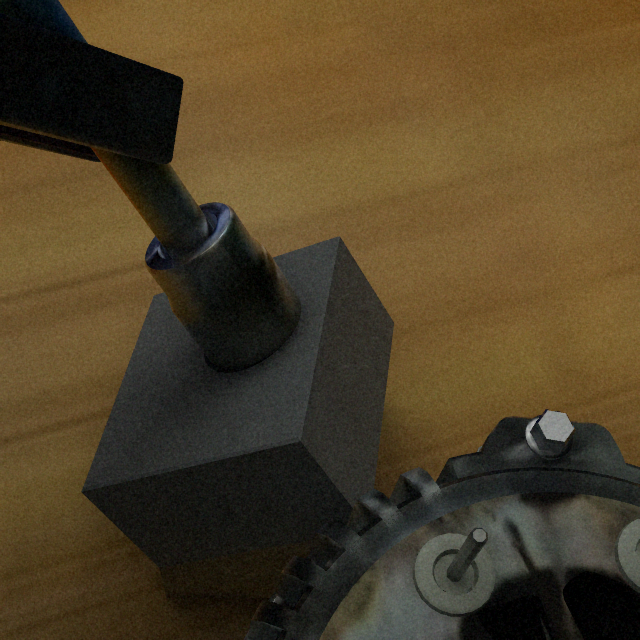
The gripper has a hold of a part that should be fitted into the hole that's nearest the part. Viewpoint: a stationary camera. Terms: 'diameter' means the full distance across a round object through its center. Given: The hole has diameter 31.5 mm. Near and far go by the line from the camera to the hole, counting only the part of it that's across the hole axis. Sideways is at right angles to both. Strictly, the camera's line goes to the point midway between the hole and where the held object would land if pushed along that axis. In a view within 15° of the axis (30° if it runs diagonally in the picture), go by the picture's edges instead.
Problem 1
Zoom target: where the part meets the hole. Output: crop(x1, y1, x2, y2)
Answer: crop(50, 150, 390, 490)
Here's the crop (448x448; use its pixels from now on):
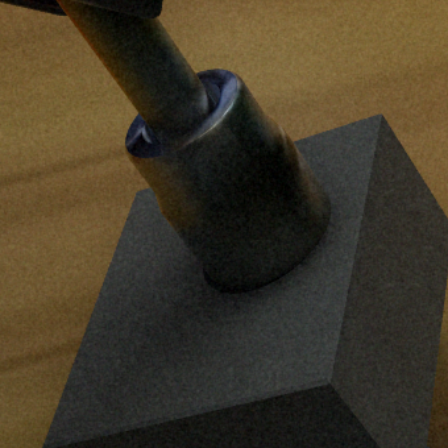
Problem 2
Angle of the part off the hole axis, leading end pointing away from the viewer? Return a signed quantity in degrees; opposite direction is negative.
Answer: -0.6
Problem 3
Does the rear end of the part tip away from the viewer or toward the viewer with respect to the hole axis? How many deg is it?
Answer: away, 0.6 deg
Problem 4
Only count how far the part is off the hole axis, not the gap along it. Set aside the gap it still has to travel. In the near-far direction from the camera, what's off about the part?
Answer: It's too near the camera.
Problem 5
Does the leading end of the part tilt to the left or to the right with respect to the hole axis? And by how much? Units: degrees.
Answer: left, 0.9 deg
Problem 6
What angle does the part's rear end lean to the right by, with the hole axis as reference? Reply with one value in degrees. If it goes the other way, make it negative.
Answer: 0.9
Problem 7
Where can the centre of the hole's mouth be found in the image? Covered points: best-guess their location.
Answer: (265, 237)
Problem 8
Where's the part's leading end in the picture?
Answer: (269, 236)
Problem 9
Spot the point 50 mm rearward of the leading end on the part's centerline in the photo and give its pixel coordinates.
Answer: (142, 59)
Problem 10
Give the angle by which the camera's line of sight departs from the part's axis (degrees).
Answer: 57.3 deg
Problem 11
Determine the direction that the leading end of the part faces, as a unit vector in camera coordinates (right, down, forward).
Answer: [0.46, 0.69, 0.56]
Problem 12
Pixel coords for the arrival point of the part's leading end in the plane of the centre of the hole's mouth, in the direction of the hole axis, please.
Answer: (271, 238)
